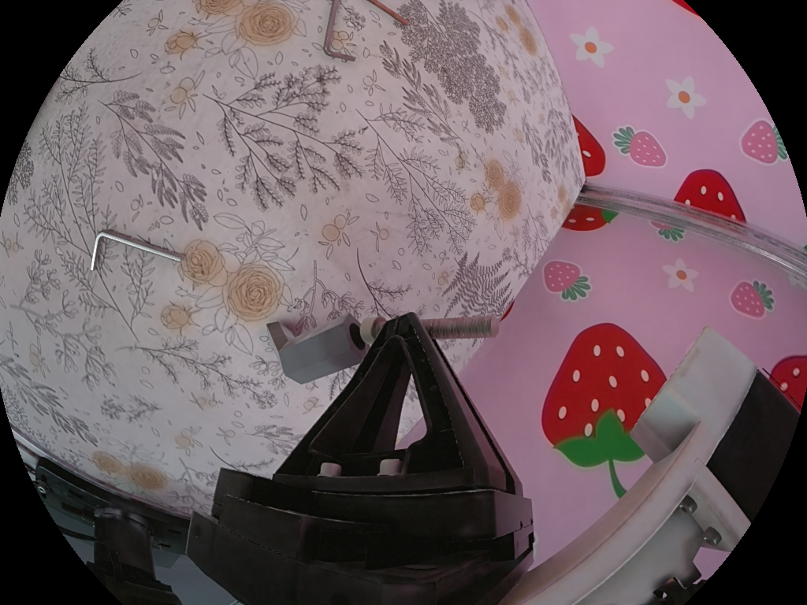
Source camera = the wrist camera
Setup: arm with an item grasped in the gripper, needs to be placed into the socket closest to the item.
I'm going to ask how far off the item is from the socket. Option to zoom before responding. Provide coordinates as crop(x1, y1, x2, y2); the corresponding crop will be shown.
crop(330, 230, 480, 380)
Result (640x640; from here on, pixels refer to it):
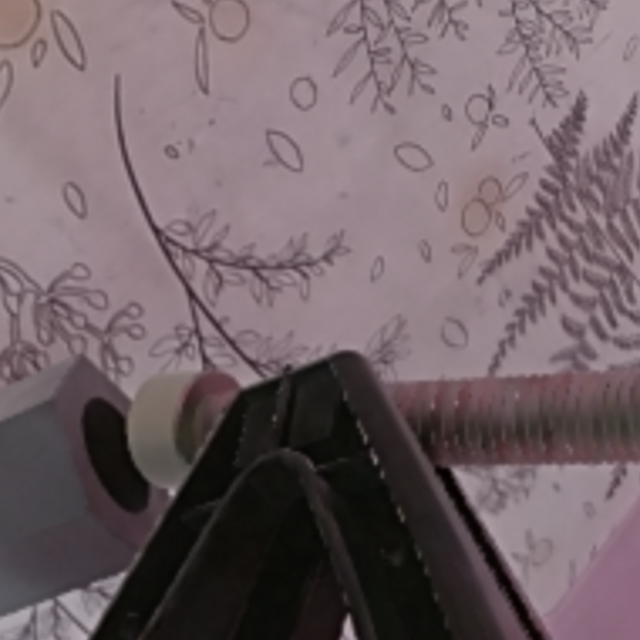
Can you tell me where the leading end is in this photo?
[165, 429]
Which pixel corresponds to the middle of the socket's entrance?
[117, 455]
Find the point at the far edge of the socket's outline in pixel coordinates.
[140, 445]
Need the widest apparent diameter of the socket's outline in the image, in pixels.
125 px
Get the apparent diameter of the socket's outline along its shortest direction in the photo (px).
51 px
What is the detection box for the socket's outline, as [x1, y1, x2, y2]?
[82, 396, 150, 513]
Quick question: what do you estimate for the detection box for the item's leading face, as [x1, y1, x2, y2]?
[123, 371, 204, 488]
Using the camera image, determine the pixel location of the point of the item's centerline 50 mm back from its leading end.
[574, 418]
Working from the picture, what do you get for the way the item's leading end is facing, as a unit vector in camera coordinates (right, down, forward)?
[-0.79, 0.08, 0.60]
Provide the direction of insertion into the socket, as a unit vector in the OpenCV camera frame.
[-0.89, 0.39, 0.23]
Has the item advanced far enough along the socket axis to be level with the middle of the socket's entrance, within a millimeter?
no
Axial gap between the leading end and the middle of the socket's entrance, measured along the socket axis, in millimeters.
11 mm
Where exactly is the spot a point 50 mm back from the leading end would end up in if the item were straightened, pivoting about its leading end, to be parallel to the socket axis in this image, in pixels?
[582, 251]
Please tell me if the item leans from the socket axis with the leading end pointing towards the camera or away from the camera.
away
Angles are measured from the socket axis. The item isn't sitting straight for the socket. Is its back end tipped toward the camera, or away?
Toward
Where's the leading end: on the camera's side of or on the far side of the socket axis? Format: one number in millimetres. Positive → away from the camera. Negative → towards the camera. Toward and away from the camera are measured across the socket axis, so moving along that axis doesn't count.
-9
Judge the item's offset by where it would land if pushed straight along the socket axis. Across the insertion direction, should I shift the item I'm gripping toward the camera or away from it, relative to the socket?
I should shift it away from the camera.
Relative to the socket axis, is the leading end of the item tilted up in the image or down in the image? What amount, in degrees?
up, 15.4°
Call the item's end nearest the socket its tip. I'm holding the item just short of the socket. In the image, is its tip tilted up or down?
Up
